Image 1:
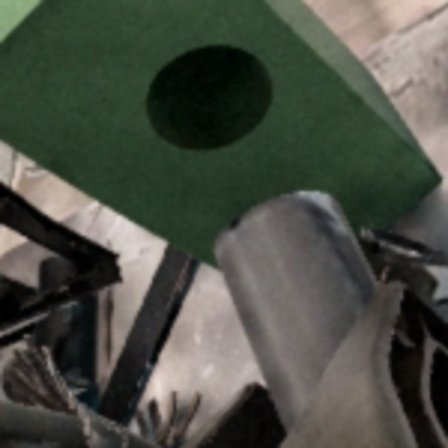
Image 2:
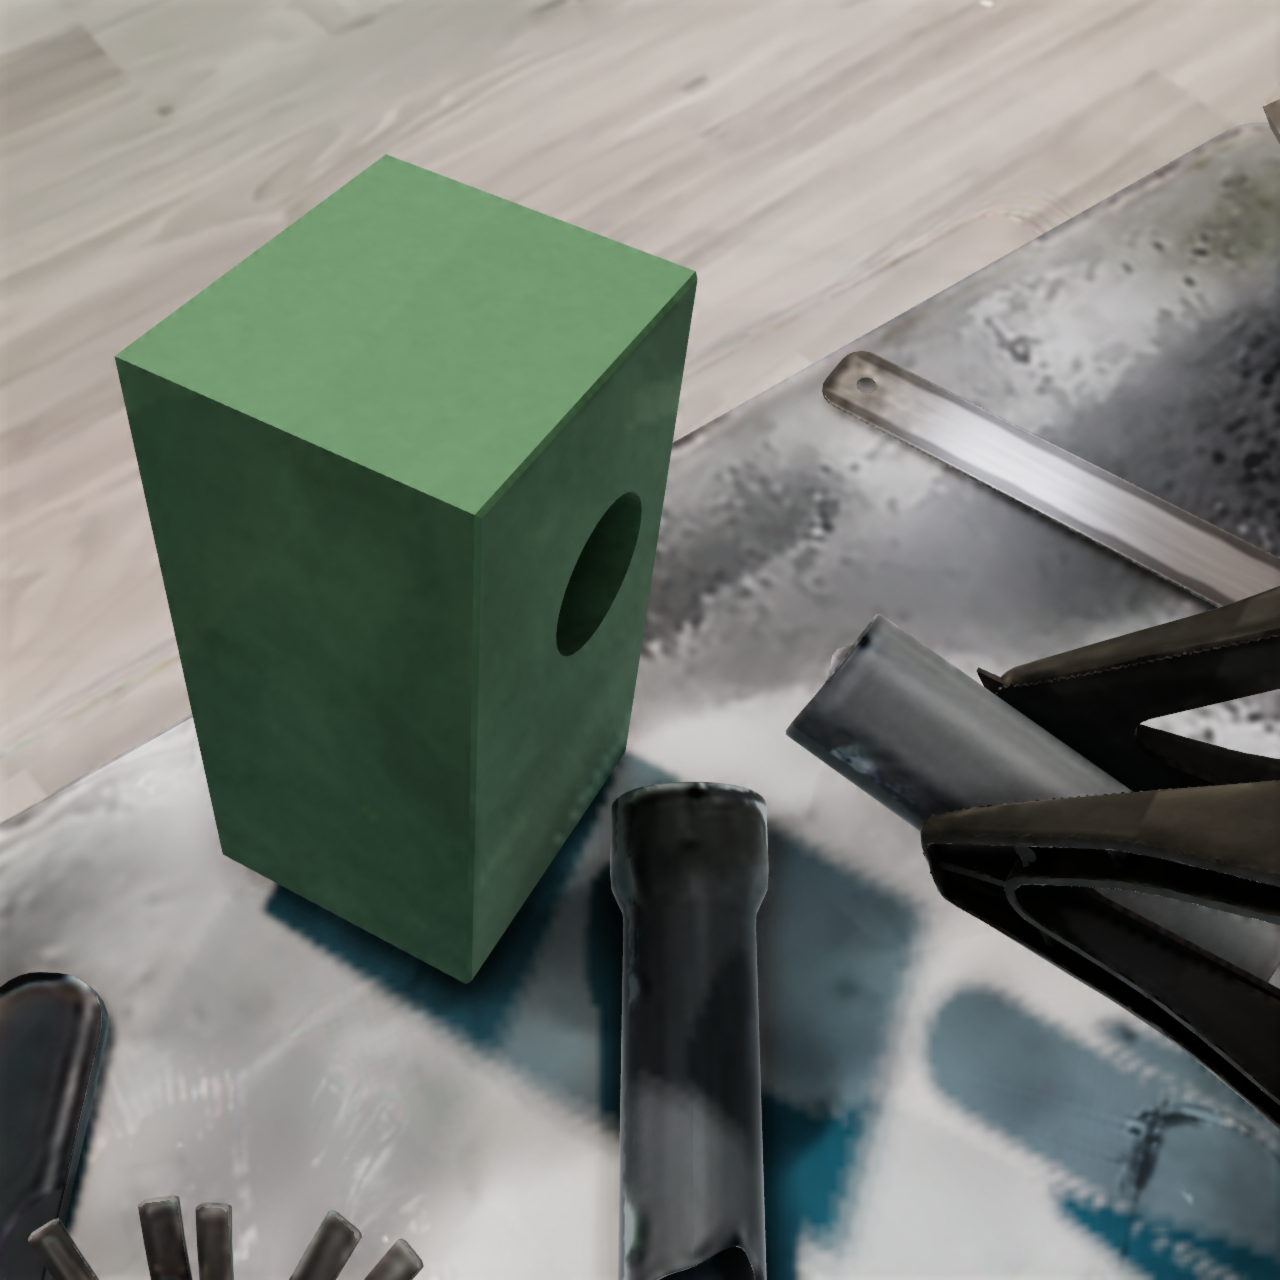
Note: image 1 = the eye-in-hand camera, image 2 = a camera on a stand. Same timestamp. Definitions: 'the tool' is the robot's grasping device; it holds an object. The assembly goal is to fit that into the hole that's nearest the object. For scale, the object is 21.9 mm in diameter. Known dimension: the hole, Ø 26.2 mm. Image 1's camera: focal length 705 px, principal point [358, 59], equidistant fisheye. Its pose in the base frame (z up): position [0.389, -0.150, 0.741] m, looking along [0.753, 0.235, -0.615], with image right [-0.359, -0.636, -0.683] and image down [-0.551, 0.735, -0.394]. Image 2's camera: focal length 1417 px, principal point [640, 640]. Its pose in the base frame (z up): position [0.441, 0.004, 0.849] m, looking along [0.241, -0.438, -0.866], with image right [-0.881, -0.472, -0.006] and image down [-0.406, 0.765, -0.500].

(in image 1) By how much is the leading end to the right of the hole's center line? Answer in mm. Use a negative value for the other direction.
3.1

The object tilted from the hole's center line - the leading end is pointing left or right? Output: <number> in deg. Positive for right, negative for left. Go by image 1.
-1

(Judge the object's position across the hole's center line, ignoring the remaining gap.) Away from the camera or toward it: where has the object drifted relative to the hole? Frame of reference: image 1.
Away from it

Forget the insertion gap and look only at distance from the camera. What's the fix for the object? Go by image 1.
Move it toward the camera.

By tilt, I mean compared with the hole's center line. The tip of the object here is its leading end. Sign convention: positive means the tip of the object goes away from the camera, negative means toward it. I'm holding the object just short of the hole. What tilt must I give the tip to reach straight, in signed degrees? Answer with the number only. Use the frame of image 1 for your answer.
13

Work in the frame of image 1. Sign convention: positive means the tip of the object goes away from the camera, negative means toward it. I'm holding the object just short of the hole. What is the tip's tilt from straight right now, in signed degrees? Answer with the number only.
-13
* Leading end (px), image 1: [275, 226]
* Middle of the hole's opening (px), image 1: [210, 100]
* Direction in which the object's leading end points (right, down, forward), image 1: [-0.41, -0.70, 0.58]
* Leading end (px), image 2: [828, 671]
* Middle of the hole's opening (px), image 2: [600, 574]
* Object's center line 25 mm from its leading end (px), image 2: [973, 774]
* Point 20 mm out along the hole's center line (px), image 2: [722, 628]
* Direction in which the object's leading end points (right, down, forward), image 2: [-0.81, -0.58, 0.11]
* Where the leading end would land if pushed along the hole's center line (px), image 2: [607, 573]
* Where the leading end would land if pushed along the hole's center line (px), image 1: [225, 98]
